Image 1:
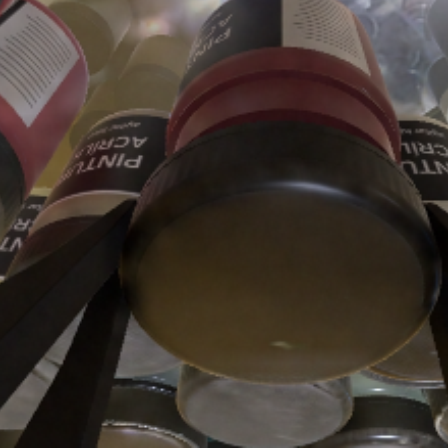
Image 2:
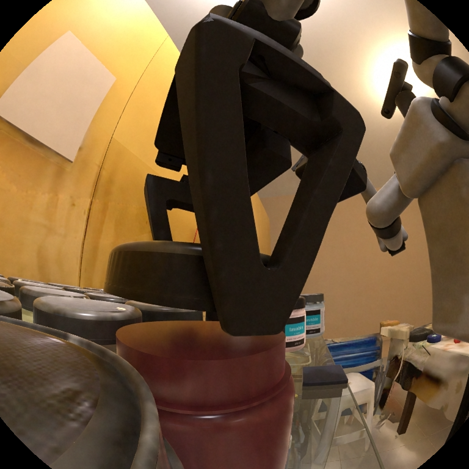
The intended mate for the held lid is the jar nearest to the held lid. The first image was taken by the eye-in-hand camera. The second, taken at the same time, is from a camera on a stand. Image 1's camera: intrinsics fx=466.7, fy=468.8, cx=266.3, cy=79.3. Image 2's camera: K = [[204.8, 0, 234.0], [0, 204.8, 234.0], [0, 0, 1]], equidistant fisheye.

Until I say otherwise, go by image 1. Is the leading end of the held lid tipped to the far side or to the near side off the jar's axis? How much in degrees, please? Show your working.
If it were straight, the held lid would be seen about 52° from end-on
It's seen about 47° from end-on
Its back end leans 52 - 47 = 5° to the near side, so its leading end points to the far side
So: 5 degrees to the far side
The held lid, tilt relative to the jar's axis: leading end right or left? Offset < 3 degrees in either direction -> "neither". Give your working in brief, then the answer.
Leading end at (279, 242)
10 mm back along its center line: (279, 278)
If it were straight, that would be at (278, 280)
The difference has a component of 0.3 px right
At about 4.55 px/mm, that's 0.3 / 4.55 = 0.1 mm
Its back end leans asin(0.1 / 10) = 1° that way, so its leading end points left
So: neither
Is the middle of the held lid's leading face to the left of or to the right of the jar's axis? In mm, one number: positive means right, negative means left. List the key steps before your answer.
Leading end at (279, 242), jar at (282, 204)
Gap along the axis ≈ 11.6 mm
Pushed straight on, it lands at (279, 205)
Its miss has a component of 3.7 px left
Scale that way ≈ 3.86 px/mm
Offset = 3.7 / 3.86 = 1.0 mm
So: -1.0
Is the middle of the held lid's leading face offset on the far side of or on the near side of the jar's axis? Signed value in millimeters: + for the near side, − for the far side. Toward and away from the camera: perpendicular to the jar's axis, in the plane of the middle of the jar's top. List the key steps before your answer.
Image 1: leading end at (279, 242), jar at (282, 204)
Image 2: leading end at (198, 302), jar at (200, 333)
Let g be the gap along the axis, d the offset away from image 1's camera, and s the offset to the right in image 1
s ≈ -1.0 mm
In image 1 it looks 8.7 mm out along the axis: 0.74 g + 0.68 d = 8.7
In image 2 it looks 11.5 mm out along the axis: 0.98 g - 0.07 d - 0.2 s = 11.5
Solving: g = 11.5 mm, d = 0.2 mm
So: -0.2
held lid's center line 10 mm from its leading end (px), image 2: (201, 276)
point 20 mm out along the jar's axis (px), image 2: (200, 280)
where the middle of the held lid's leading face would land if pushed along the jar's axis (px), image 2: (199, 332)
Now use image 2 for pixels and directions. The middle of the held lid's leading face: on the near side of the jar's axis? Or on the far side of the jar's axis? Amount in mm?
0.8 mm to the far side
